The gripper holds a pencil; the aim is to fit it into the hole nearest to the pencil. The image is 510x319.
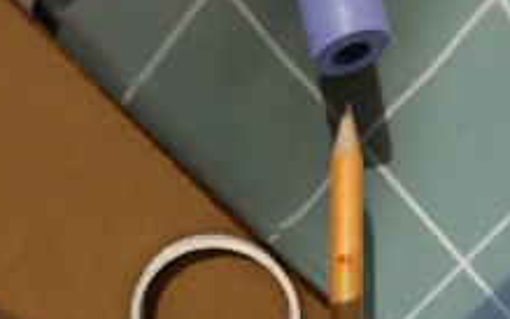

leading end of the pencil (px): (347, 100)
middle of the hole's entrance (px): (351, 54)
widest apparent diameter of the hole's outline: 42 px
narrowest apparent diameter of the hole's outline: 19 px
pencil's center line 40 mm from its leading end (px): (345, 273)
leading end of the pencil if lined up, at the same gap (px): (358, 87)
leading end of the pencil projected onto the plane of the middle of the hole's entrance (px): (340, 69)
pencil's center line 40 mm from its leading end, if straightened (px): (386, 270)
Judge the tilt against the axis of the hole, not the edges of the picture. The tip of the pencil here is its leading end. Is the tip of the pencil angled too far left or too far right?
Too far right
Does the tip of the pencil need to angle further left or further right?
Further left
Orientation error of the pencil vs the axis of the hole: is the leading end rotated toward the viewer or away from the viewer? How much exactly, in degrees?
away, 11°
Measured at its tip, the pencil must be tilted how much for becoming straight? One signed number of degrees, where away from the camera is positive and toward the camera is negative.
-11°
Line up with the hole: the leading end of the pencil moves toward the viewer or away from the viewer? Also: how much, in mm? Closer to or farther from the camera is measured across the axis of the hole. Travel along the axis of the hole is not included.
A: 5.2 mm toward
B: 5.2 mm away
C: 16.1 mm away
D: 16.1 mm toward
A
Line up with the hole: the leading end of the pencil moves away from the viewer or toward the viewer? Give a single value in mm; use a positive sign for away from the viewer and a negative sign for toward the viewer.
-5.2
